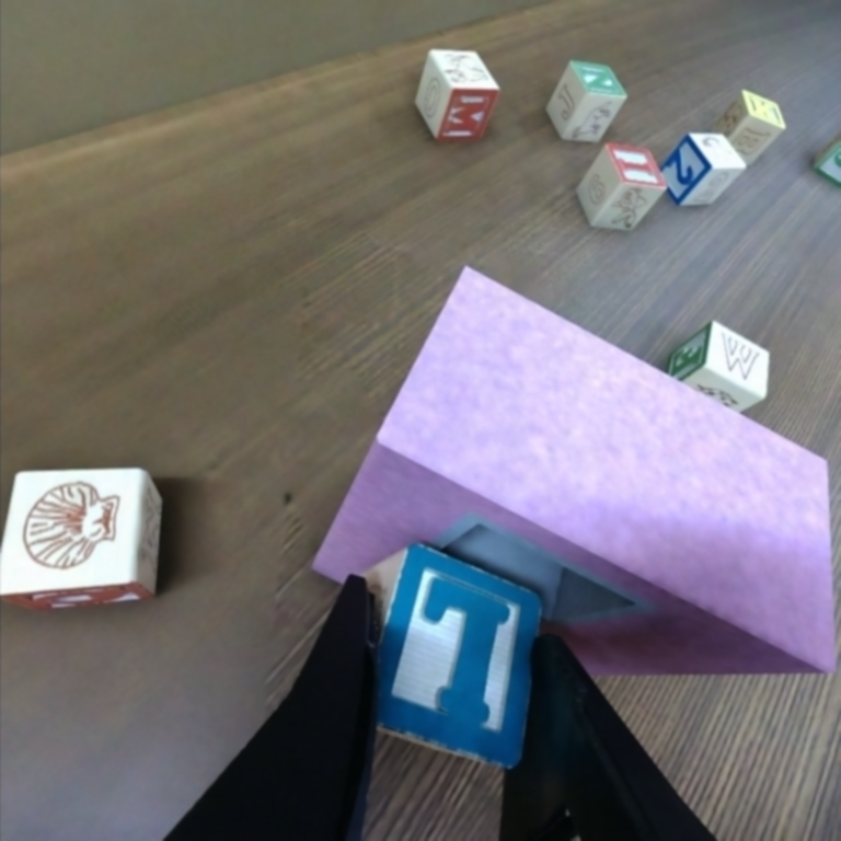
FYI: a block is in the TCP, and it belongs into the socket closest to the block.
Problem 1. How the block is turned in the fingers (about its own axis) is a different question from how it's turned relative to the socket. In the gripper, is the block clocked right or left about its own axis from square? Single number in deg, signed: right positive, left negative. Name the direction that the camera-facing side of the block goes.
+8

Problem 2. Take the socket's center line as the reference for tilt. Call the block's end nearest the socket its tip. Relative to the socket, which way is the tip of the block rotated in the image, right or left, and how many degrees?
Left, 7 degrees

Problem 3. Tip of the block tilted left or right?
Left

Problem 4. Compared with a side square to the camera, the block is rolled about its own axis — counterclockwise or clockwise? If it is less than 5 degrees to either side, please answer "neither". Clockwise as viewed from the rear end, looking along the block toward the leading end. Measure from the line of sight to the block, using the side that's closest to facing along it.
Clockwise

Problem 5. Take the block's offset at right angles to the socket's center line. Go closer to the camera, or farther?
Closer.

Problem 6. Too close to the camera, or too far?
Too far.

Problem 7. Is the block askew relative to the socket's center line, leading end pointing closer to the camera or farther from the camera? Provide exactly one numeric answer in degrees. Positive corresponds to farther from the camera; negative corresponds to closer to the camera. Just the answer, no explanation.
0

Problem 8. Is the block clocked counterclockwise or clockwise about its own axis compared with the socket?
Clockwise

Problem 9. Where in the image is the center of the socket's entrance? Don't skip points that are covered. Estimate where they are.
(519, 578)

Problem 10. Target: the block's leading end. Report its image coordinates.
(445, 579)

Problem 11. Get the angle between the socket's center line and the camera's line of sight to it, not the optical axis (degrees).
71

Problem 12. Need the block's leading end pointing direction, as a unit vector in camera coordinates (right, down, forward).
[0.26, -0.81, 0.53]

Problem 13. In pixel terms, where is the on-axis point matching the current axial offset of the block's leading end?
(515, 590)

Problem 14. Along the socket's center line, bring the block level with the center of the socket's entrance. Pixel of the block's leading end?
(449, 569)
